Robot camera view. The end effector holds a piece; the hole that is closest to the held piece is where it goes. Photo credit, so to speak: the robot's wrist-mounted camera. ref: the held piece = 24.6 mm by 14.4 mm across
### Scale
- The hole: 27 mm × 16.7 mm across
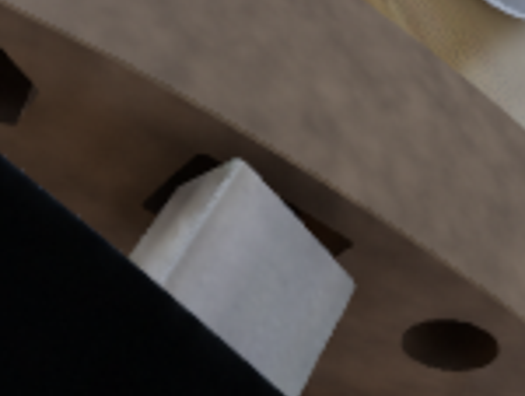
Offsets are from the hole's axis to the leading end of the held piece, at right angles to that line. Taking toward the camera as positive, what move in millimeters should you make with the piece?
-4 mm
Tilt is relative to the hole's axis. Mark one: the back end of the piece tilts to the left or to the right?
left
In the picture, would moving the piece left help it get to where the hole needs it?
Yes
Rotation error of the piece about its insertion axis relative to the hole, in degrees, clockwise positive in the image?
+8
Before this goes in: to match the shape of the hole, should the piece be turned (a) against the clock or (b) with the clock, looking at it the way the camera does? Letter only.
a
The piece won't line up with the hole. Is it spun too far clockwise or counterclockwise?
It's spun 8° too far clockwise.
